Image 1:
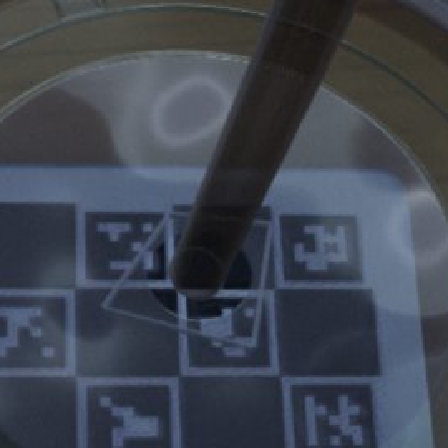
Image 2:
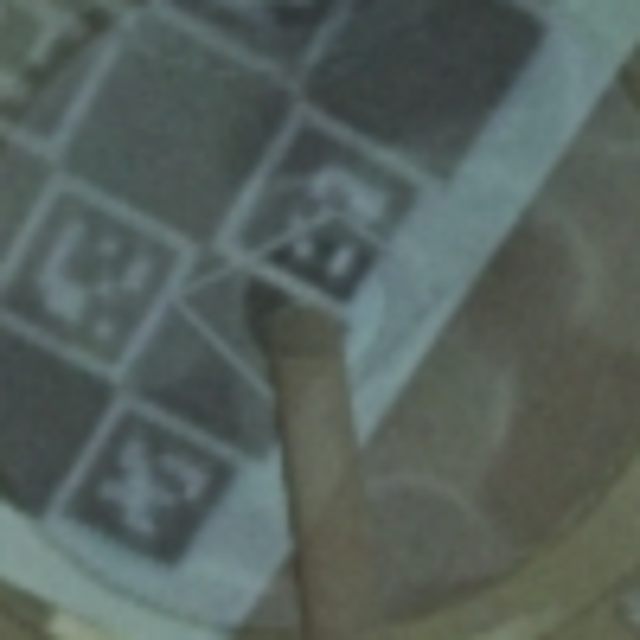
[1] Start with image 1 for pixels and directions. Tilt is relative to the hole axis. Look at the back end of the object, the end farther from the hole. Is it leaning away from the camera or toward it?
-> Toward it
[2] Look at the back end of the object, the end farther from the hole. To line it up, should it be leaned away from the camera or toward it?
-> Away
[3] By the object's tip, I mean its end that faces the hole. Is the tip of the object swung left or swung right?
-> It's swung left.
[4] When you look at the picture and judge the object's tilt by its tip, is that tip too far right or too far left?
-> The tip is too far left.
